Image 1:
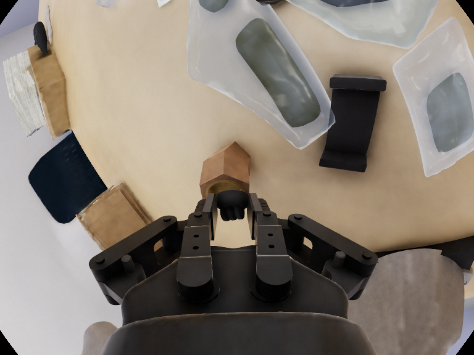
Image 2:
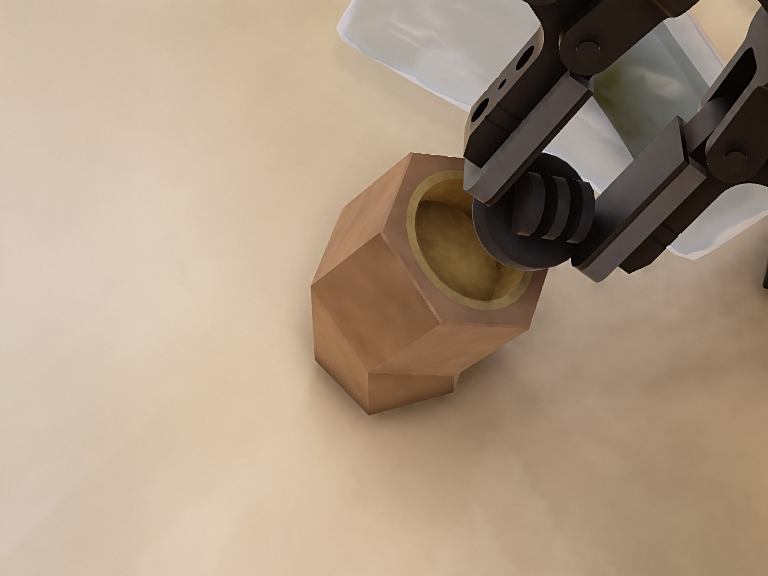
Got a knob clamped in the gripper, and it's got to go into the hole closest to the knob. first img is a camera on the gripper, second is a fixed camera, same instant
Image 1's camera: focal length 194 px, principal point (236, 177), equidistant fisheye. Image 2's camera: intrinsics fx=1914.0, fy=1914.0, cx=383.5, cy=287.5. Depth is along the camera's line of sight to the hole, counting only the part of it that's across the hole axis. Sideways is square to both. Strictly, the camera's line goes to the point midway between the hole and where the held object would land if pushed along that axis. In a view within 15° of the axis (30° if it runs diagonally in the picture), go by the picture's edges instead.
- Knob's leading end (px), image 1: (232, 195)
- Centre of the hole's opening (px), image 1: (225, 194)
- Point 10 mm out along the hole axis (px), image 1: (224, 202)
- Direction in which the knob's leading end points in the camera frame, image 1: [-0.02, -0.89, 0.45]
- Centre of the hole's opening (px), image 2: (471, 239)
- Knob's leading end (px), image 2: (524, 213)
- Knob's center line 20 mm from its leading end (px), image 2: (562, 204)
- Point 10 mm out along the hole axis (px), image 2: (495, 222)
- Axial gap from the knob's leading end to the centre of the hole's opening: 9.0 mm
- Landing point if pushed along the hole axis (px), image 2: (502, 229)
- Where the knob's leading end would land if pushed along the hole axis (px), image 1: (232, 188)
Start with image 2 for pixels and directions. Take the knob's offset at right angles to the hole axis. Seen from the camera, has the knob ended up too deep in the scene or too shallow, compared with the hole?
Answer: Too deep
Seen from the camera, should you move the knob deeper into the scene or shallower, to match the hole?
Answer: Shallower
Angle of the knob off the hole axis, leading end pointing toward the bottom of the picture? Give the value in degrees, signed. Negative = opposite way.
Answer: -9
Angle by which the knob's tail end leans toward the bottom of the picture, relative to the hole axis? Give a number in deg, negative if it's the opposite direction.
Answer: 9
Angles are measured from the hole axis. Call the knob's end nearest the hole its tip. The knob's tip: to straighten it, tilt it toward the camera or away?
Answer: Toward, by 19°.
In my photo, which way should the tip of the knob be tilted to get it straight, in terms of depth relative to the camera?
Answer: Toward the camera
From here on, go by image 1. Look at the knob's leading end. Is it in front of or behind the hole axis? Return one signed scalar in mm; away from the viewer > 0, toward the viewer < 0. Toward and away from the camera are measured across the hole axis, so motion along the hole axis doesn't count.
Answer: -8.0
